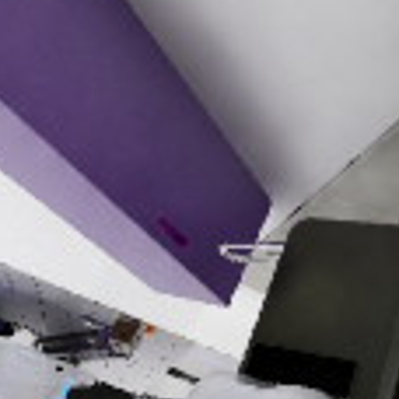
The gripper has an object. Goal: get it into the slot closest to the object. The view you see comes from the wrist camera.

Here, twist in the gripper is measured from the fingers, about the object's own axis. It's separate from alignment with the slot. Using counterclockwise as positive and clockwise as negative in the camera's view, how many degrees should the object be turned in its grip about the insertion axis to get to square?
-10°
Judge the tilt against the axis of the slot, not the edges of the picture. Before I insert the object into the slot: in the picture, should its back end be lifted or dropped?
Dropped
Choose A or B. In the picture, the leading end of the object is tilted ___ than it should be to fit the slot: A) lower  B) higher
A
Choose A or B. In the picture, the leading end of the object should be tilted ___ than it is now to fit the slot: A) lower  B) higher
B
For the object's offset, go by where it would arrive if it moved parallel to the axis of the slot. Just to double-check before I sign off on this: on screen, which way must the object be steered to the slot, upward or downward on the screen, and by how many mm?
Upward, 2.0 mm
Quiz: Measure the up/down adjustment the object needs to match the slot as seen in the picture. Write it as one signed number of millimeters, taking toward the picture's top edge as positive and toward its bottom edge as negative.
+2.0 mm
